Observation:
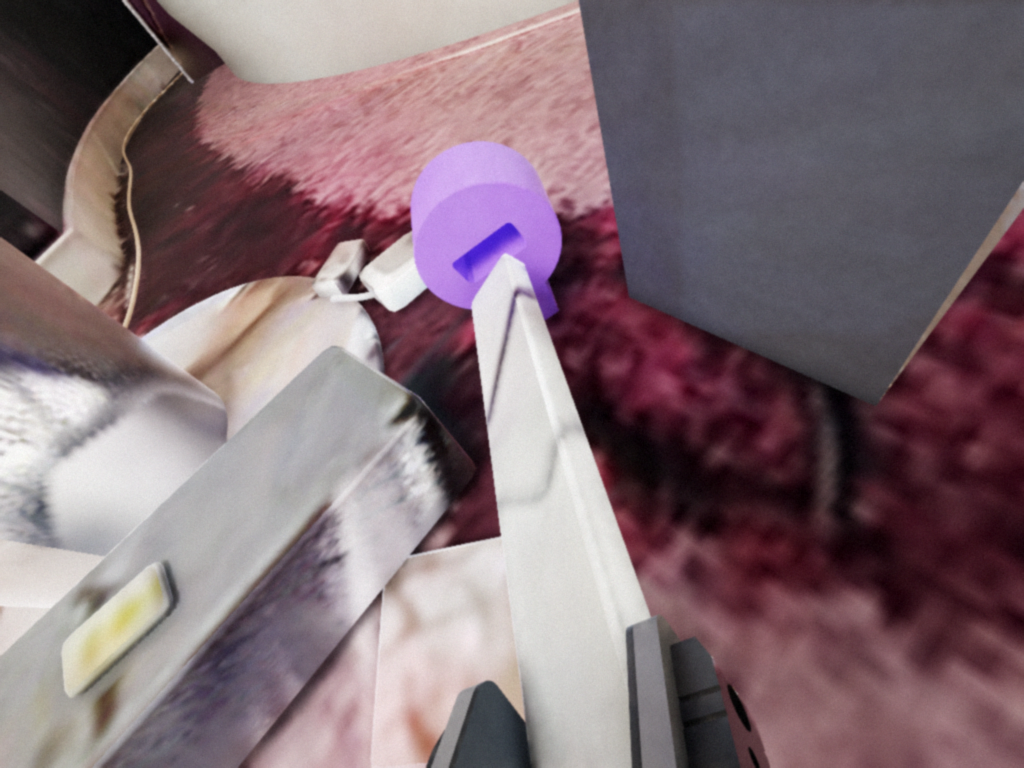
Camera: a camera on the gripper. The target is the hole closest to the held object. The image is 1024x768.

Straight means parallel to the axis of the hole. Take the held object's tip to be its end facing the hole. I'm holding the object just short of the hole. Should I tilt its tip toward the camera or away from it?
Toward the camera.
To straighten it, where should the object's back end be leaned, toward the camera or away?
It should be leaned away from the camera.
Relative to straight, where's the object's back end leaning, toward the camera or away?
It's leaning toward the camera.
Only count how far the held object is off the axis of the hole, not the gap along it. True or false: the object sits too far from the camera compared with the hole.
True
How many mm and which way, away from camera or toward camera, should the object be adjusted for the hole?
4.6 mm toward the camera.
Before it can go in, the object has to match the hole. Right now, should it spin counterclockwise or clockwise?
clockwise
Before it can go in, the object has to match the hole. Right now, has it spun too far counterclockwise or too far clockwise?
counterclockwise
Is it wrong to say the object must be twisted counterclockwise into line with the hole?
Yes
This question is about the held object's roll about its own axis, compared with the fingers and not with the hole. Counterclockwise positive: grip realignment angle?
-20°
